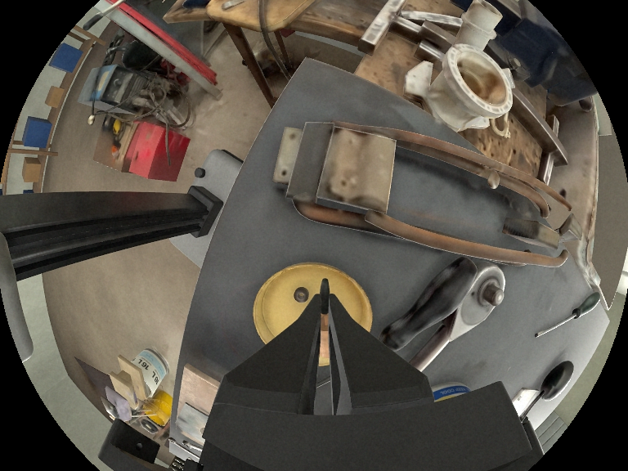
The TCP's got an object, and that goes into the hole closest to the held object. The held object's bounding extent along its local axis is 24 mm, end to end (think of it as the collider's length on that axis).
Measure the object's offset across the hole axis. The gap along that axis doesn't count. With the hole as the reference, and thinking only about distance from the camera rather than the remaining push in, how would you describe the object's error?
Closer to the camera than the target
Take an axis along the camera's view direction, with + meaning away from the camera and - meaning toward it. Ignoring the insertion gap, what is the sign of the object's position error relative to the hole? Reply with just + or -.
-
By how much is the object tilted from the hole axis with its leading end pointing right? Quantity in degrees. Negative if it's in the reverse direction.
-5
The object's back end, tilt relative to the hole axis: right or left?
Right
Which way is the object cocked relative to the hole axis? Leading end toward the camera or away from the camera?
Away
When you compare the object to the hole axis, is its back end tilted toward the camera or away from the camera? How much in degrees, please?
9 deg toward
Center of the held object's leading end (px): [324, 311]
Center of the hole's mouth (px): [326, 320]
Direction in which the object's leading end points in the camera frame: [0.03, 0.87, 0.50]
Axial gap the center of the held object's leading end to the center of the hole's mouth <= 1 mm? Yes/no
No
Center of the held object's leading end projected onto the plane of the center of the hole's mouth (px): [326, 324]
